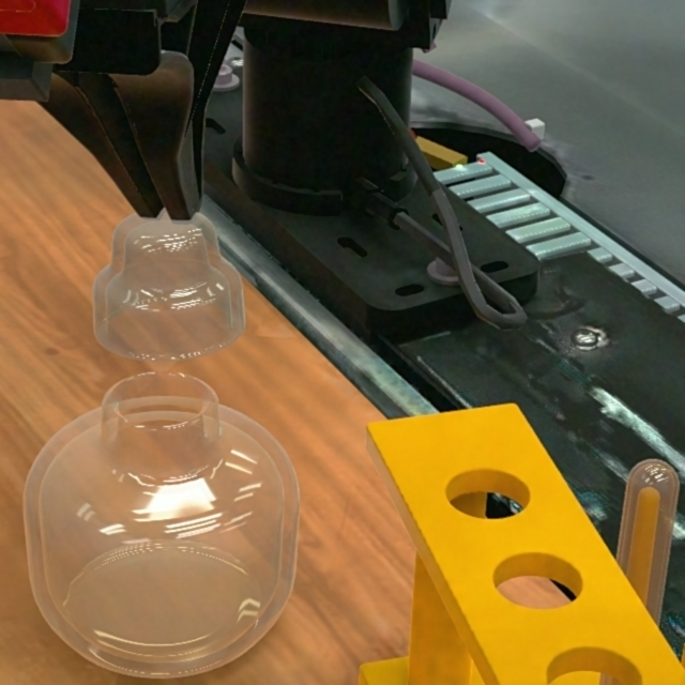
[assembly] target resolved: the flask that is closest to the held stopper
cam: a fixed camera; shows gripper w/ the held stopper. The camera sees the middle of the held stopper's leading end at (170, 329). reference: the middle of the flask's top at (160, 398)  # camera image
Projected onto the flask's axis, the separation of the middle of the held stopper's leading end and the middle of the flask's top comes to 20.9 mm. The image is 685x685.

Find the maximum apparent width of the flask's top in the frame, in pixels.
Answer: 112 px
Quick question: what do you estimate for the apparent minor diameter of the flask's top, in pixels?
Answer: 62 px
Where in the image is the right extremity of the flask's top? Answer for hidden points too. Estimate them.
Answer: (216, 397)
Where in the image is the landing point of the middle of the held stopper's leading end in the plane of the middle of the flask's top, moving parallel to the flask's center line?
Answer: (171, 397)
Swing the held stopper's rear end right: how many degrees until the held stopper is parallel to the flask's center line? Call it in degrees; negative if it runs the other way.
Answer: 2
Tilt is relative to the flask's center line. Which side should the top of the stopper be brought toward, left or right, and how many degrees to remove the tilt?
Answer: Right, 2°
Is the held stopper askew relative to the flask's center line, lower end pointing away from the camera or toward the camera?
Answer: Toward
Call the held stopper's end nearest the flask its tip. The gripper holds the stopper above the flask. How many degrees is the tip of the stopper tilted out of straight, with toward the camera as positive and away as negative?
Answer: +6°
